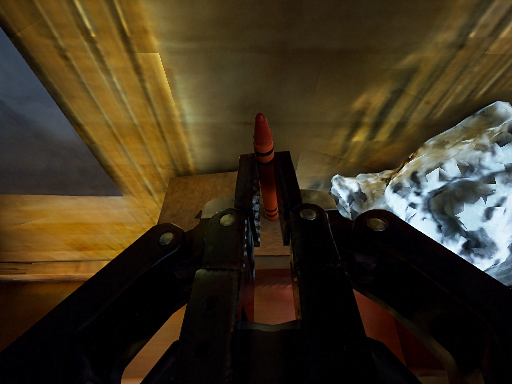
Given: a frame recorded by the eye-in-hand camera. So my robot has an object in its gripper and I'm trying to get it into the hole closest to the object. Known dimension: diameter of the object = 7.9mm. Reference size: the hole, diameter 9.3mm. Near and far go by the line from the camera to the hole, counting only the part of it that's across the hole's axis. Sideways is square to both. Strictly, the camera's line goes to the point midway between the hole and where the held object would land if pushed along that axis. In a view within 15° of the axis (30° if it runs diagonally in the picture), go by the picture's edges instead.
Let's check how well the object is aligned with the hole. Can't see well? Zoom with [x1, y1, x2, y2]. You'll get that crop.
[230, 170, 330, 270]
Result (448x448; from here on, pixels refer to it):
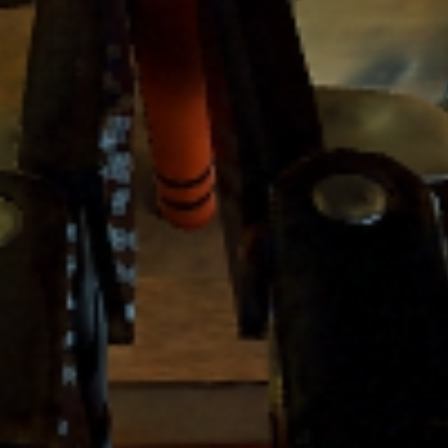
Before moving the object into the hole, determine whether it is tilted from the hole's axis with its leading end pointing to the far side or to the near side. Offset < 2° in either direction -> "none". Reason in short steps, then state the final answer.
Leading end at (188, 208)
50 mm back along its center line: (164, 8)
If it were straight, that would be at (79, 15)
The difference has a component of 31.8 px to the near side
At about 7.54 px/mm, that's 31.8 / 7.54 = 4.2 mm
Its back end leans asin(4.2 / 50) = 5° that way, so its leading end points to the far side
Answer: Far side
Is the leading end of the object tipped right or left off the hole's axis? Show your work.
Leading end at (188, 208)
50 mm back along its center line: (164, 8)
If it were straight, that would be at (79, 15)
The difference has a component of 76.4 px right
At about 9.5 px/mm, that's 76.4 / 9.5 = 8.0 mm
Its back end leans asin(8.0 / 50) = 9° that way, so its leading end points left
Answer: Left
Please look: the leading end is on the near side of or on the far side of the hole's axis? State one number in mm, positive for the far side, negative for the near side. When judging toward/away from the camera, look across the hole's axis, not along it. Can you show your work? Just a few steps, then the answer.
Leading end at (188, 208), hole at (168, 188)
Gap along the axis ≈ 1.8 mm
Pushed straight in, it lands at (191, 213)
Its miss has a component of 32.9 px to the near side
Scale that way ≈ 6.17 px/mm
Offset = 32.9 / 6.17 = 5.3 mm
Answer: -5.3
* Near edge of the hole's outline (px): (182, 213)
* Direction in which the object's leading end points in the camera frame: [0.10, 0.50, 0.86]
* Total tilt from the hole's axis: 10°
